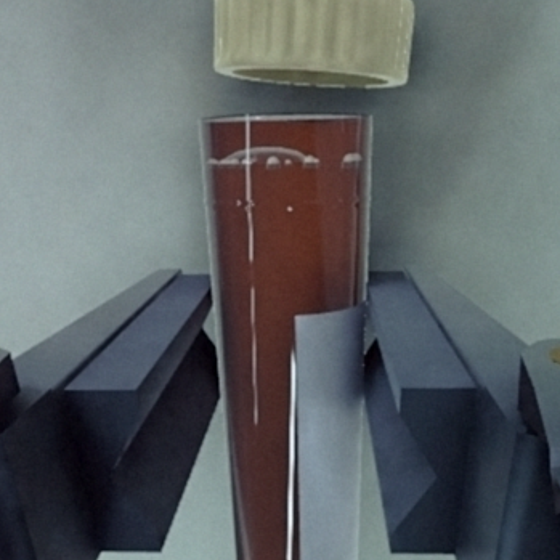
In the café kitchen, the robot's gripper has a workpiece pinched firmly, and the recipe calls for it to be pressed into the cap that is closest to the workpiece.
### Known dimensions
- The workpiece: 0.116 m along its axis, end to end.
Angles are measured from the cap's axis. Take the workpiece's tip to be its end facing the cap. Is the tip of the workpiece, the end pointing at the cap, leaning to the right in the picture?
No
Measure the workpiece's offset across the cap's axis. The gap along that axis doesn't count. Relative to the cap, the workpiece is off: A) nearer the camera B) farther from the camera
A
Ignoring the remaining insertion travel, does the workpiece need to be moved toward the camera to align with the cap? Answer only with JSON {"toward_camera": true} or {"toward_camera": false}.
{"toward_camera": false}
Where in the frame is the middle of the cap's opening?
(310, 77)
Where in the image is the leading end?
(285, 118)
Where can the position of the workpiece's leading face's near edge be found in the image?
(283, 111)
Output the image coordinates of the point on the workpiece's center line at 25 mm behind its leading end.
(289, 276)
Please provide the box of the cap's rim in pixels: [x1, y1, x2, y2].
[232, 66, 388, 85]
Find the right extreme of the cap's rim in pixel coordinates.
(388, 82)
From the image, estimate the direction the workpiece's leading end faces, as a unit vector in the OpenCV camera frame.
[-0.02, -0.91, -0.41]
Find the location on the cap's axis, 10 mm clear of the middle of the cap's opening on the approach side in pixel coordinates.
(306, 138)
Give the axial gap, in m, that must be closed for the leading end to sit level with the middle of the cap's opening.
0.0072 m
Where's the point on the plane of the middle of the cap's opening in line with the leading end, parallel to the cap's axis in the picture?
(287, 64)
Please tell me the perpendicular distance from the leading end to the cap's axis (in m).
0.0172
